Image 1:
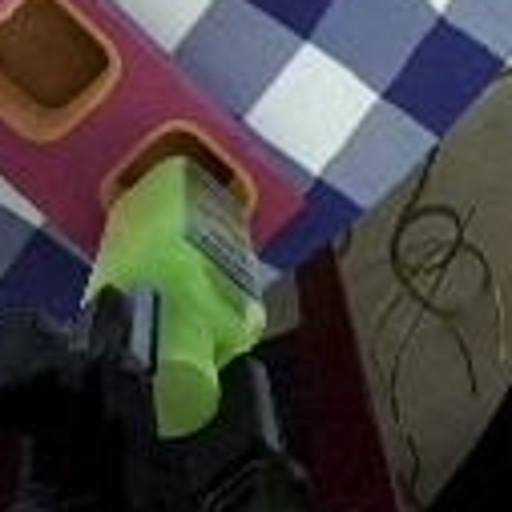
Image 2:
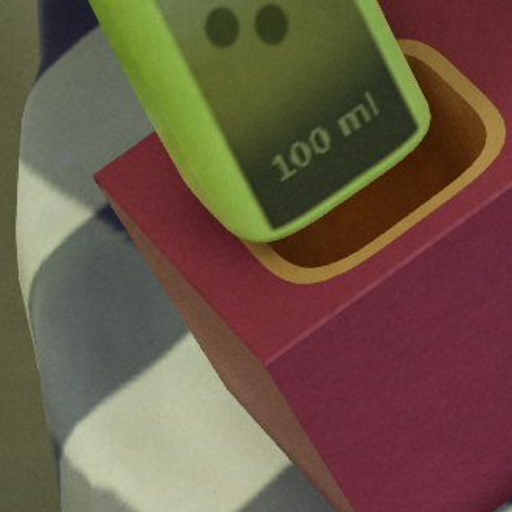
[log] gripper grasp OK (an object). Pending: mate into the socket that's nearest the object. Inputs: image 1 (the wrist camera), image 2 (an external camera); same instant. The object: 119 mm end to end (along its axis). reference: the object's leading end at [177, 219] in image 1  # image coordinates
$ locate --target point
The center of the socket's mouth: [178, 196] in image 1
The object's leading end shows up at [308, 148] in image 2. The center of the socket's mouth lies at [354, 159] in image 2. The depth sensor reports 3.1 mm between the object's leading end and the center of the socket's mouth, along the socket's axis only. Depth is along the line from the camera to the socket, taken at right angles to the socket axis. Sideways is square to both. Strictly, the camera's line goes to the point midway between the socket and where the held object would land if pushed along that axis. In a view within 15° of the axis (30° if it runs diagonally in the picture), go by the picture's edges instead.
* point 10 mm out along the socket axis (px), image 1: [180, 205]
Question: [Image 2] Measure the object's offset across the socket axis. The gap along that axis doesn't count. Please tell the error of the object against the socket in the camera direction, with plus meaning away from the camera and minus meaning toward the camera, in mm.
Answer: +4.7 mm
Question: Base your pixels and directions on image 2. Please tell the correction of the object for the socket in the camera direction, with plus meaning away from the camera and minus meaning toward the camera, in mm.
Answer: -4.7 mm
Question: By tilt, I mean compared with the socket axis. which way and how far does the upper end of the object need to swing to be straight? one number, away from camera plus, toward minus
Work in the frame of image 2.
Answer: -3°
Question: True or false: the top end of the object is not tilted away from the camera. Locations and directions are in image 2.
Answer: False
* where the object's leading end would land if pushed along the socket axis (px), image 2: [315, 161]
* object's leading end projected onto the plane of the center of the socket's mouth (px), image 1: [177, 216]
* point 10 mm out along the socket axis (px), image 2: [331, 118]
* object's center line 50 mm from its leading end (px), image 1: [175, 280]
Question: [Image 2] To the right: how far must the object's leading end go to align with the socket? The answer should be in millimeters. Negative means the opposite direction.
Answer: 5.9
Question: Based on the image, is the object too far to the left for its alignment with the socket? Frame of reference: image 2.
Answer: Yes
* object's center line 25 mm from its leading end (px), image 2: [248, 39]
